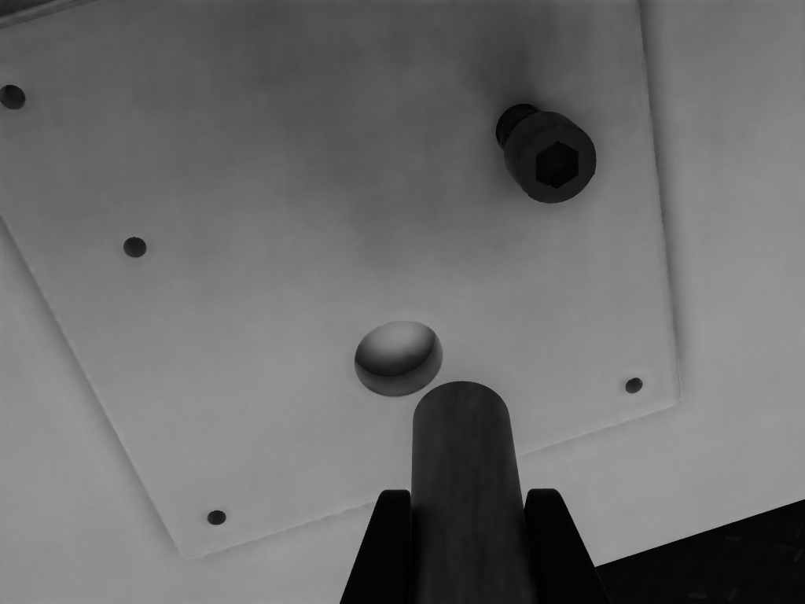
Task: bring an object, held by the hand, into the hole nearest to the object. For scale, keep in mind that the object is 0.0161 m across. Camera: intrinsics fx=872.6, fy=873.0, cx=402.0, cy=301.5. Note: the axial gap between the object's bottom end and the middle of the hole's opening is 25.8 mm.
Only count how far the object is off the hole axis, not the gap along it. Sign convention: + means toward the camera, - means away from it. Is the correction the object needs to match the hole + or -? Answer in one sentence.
The correction is -.
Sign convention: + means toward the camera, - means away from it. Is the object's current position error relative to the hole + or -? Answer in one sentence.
The error is +.
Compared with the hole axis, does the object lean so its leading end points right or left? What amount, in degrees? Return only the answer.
10° right
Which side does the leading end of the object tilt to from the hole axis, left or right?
right
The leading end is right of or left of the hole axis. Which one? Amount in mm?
6.7 mm right
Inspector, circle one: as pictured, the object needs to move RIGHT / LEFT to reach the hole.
Left
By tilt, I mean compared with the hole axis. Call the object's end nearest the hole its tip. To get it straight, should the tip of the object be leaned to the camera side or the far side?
Lean it 5° to the camera side.
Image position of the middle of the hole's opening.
(399, 359)
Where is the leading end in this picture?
(461, 420)
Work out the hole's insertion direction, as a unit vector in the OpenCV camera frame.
[-0.17, -0.46, 0.87]
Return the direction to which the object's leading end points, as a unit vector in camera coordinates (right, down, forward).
[0.02, -0.44, 0.90]
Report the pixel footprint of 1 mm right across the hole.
5.2
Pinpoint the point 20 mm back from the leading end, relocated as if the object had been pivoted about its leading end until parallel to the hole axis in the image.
(492, 499)
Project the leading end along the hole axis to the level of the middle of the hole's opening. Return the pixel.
(430, 343)
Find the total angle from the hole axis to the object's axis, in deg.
11
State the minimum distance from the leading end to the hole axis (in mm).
6.7
